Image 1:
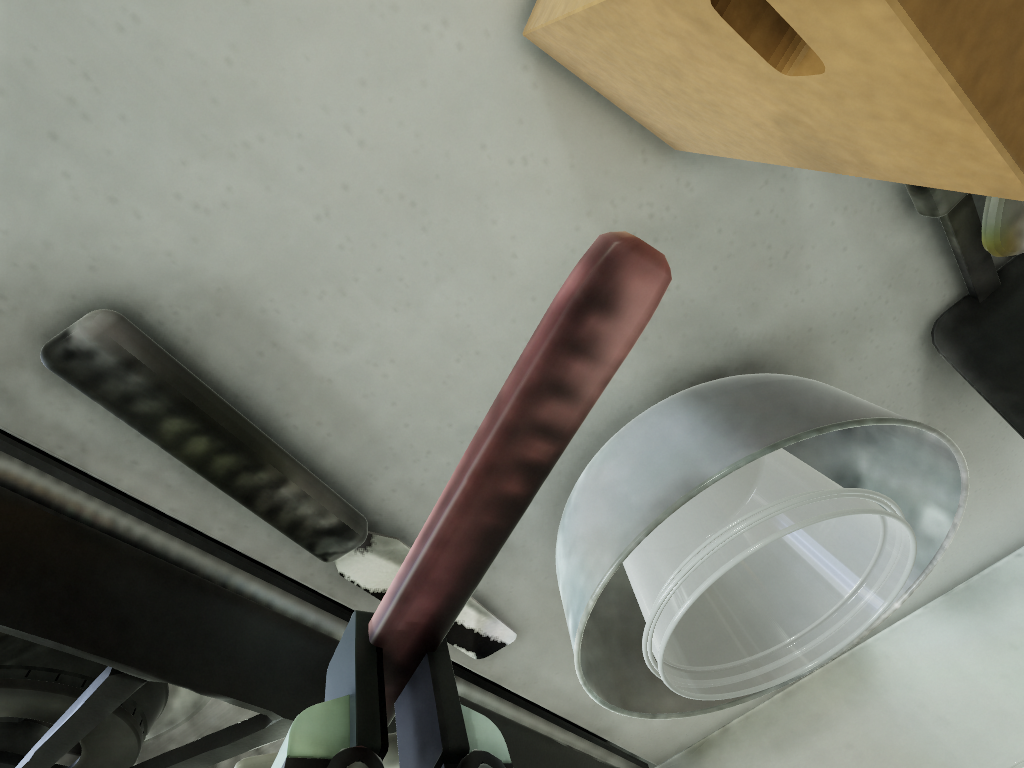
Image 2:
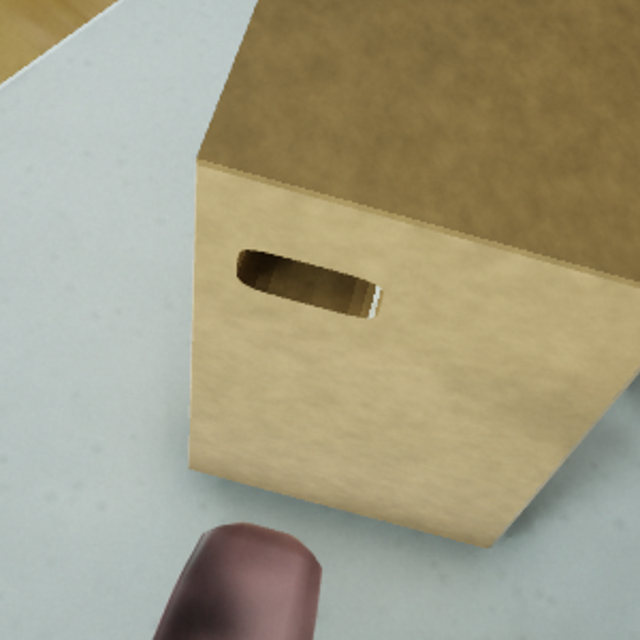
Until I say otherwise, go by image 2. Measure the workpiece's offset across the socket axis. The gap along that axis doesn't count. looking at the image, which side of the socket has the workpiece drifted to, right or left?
right
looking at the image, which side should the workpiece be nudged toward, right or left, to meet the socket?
left
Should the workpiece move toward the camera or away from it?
toward
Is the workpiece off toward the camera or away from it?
away
